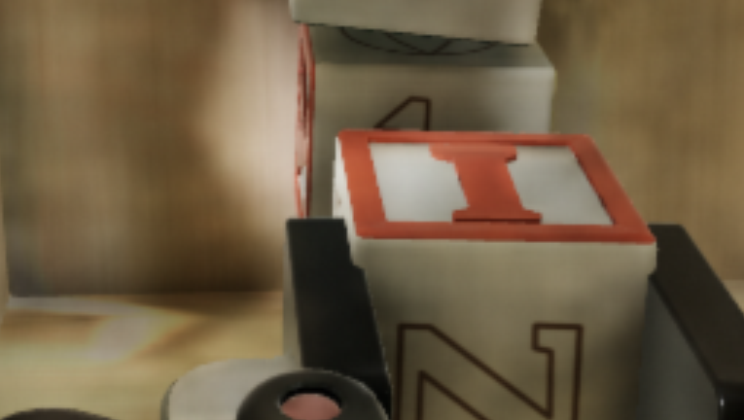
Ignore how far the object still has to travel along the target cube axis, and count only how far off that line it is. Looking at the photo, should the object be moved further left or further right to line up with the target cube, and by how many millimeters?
Further left, 1 mm
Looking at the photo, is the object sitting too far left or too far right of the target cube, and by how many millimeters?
Too far right, 1 mm
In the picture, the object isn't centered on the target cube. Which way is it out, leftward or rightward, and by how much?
Rightward, 1 mm
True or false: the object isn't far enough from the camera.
False
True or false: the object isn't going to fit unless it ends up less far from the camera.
True
